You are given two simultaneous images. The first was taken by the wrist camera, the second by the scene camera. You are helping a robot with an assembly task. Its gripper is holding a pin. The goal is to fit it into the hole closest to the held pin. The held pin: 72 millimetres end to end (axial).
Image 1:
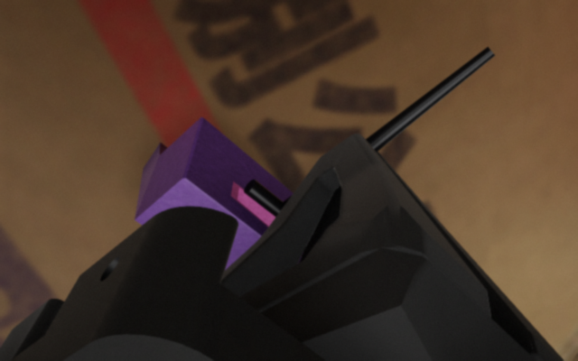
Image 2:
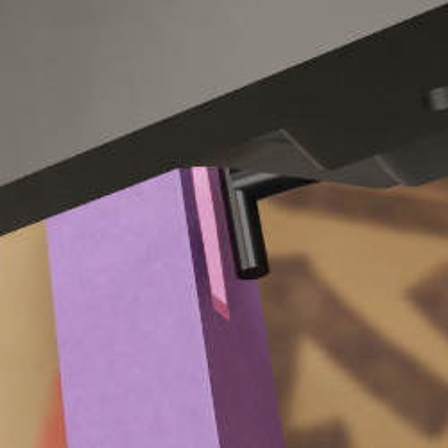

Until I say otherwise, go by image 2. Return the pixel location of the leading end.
[220, 190]
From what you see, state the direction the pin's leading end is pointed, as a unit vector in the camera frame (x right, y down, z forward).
[-0.86, 0.25, 0.45]
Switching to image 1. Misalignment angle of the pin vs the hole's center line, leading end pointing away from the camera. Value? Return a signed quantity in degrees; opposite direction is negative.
-1
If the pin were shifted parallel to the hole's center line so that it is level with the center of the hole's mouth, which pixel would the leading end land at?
[271, 223]
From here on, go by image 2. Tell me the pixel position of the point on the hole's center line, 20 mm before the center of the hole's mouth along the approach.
[341, 168]
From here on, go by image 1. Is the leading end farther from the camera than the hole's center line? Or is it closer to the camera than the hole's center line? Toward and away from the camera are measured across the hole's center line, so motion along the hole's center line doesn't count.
closer
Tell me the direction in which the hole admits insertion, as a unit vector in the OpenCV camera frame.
[-0.72, 0.55, 0.42]
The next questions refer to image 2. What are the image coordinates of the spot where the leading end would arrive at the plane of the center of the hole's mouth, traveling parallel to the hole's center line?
[200, 196]
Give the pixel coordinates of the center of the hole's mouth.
[205, 207]
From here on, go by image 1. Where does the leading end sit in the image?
[278, 218]
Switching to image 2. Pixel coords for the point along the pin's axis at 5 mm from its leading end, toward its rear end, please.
[254, 180]
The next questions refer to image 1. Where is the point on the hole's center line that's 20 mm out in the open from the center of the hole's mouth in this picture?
[324, 185]
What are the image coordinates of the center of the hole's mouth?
[274, 221]
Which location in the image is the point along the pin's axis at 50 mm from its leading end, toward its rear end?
[416, 110]
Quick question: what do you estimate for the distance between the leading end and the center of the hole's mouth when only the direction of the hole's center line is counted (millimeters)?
3.2 mm
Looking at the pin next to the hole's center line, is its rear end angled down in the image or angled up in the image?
up
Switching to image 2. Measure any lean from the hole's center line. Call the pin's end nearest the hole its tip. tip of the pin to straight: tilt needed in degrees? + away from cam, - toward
+2°
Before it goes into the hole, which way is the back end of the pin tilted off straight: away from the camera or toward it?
The back end is tilted 2° away from the camera.
